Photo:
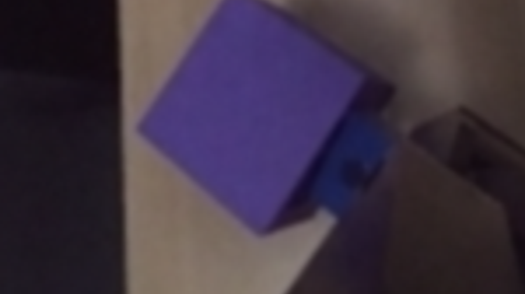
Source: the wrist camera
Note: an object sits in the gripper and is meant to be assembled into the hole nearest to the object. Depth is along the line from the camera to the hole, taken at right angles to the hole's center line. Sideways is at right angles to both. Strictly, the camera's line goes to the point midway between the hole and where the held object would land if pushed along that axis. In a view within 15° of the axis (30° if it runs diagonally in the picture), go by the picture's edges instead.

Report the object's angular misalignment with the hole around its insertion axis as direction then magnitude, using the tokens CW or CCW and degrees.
CCW 14
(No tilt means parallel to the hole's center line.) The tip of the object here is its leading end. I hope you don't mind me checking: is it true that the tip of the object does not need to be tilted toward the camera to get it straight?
No
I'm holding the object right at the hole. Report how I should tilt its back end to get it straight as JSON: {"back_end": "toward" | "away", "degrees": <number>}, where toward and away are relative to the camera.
{"back_end": "away", "degrees": 14}
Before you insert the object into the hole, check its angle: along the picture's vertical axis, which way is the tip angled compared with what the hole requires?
Up
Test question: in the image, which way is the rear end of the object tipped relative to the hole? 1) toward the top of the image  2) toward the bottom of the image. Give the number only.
2
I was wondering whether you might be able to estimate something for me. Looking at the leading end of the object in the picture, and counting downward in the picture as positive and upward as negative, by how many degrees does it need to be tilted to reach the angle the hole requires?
+4°
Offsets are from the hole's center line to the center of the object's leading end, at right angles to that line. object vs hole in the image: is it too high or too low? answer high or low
high
